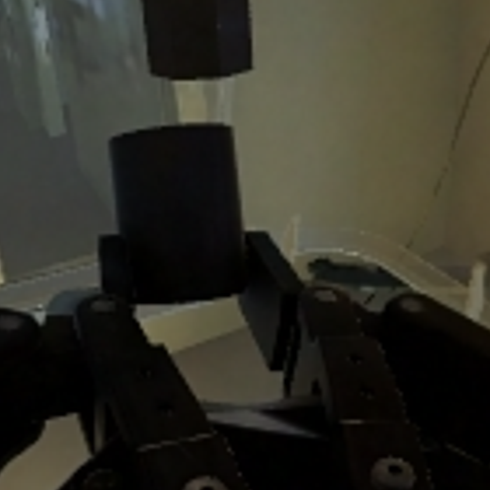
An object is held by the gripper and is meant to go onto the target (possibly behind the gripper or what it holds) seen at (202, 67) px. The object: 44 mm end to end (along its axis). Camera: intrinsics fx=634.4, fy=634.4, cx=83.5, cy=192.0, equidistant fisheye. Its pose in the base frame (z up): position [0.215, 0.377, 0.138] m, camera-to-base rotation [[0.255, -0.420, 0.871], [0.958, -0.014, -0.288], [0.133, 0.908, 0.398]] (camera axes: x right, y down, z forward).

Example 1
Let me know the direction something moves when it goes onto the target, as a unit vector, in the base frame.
[0.00, 0.00, -1.00]
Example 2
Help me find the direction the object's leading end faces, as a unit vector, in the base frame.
[0.45, -0.10, -0.89]
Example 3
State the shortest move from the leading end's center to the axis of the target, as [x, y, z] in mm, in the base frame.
[3.1, 10.0, 0.0]
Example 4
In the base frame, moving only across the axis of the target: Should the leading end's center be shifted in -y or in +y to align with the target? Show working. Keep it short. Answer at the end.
Move right ≈ 10.3 mm, along [0.13, 0.99, 0.00]
Move away from the camera ≈ 1.8 mm, along [0.99, -0.13, 0.00]
y: 10.3 × 0.99 + 1.8 × -0.13 = 10.0 mm
Final answer: +y
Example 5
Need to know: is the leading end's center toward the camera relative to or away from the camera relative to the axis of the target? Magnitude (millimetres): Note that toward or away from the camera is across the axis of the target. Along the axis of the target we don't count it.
Can't tell exactly from this view: probably between 9.0 mm toward and 8.0 mm away. A closer look or another angle would help.
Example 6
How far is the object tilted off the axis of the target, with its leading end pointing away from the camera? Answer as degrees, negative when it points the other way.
28
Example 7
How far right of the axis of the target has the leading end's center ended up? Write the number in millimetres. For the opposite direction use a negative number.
-10.3
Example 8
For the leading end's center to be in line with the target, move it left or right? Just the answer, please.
Right
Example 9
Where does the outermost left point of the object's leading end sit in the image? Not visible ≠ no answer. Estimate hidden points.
(107, 142)
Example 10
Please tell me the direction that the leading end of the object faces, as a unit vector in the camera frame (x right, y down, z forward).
[-0.10, -0.99, 0.07]
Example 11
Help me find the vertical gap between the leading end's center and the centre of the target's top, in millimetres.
17.7
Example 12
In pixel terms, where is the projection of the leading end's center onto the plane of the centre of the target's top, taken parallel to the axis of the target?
(163, 72)
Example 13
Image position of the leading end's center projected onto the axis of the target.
(207, 130)
